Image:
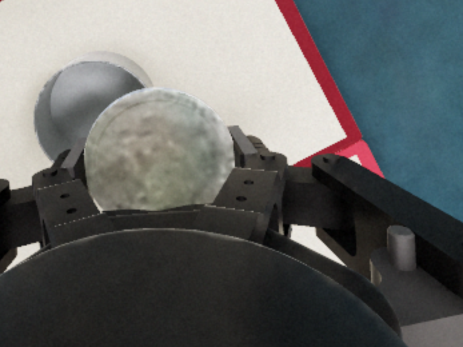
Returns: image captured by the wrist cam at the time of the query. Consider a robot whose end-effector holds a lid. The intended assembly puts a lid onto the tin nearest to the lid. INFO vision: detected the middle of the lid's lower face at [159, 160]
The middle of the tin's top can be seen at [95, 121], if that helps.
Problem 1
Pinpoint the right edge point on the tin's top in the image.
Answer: [158, 132]

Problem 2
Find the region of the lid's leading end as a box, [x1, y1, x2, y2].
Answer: [84, 87, 234, 231]

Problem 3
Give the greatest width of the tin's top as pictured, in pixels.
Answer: 125

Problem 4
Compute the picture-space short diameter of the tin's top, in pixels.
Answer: 118

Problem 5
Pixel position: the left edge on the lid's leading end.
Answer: [85, 147]

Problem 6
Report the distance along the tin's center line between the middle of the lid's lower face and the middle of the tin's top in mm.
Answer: 27 mm

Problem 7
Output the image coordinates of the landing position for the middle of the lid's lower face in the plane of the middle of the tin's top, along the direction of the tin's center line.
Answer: [158, 134]

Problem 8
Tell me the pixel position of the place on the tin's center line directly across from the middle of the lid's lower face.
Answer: [85, 145]

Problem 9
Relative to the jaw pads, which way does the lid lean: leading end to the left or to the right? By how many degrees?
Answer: Can't tell exactly from this view: probably between 8° left and 27° right. A closer look or another angle would help.

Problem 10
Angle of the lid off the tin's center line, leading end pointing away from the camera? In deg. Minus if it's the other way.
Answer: 2

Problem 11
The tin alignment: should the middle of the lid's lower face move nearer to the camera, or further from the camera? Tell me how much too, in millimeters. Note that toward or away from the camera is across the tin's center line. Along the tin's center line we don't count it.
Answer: 1 mm nearer

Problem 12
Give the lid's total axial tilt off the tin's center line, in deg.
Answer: 2
